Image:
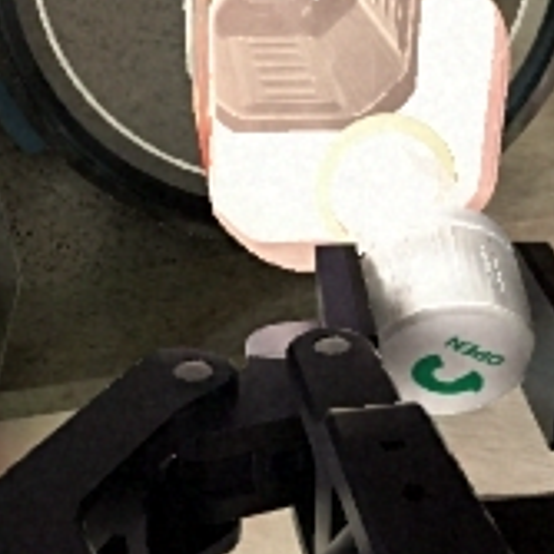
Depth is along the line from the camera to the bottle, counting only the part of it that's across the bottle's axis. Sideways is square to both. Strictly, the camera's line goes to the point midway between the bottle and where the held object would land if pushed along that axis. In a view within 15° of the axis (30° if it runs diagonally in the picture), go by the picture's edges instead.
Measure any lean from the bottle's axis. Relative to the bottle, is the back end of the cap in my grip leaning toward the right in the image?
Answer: No

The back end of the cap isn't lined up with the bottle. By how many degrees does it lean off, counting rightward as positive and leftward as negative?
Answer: -11.0°

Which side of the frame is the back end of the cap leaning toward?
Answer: Left

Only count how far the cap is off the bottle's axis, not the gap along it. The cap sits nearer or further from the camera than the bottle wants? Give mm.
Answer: Nearer, 3.1 mm.

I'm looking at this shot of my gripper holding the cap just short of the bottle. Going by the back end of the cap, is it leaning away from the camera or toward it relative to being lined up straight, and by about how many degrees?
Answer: Away from the camera, 12.0°
